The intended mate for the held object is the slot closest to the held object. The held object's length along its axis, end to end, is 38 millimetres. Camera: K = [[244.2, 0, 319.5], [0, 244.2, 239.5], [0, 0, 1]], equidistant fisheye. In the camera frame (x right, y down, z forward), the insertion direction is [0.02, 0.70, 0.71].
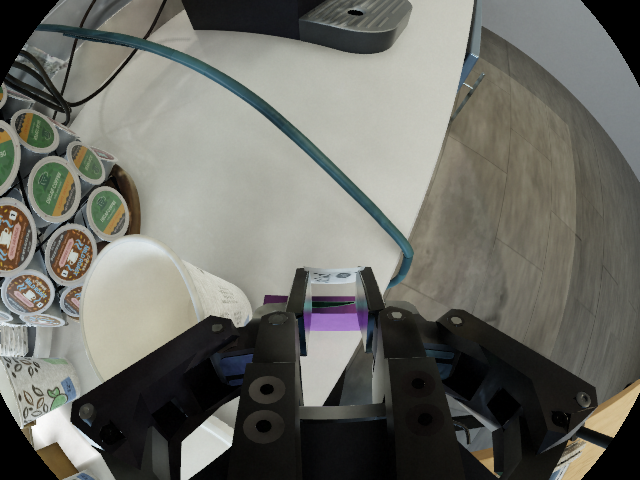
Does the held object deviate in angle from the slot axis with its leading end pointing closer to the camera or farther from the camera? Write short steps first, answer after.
If it were straight, the held object would be seen about 34° from end-on
It's seen about 10° from end-on
Its rear end leans 34 - 10 = 24° closer to the camera, so its leading end points farther from the camera
=> Farther
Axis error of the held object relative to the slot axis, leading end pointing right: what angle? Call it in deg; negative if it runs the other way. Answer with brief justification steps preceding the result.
Leading end at [331, 283]
30 mm back along its center line: [333, 271]
If it were straight, that would be at [332, 247]
The difference has a component of 1.9 px right
At about 2.15 px/mm, that's 1.9 / 2.15 = 0.9 mm
Its rear end leans asin(0.9 / 30) = 2° that way, so its leading end points left
=> -2
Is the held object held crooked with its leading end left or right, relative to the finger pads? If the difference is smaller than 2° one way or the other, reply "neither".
neither
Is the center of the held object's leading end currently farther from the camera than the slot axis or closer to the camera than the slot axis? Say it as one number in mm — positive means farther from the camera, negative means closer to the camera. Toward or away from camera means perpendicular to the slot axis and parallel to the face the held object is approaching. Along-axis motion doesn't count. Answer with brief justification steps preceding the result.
Leading end at [331, 283], slot at [329, 304]
Gap along the axis ≈ 4.2 mm
Pushed straight in, it lands at [331, 287]
Its miss has a component of 17.7 px farther from the camera
Scale that way ≈ 1.49 px/mm
Offset = 17.7 / 1.49 = 11.9 mm
=> 11.9
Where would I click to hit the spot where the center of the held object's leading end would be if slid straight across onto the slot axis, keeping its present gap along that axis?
[329, 301]
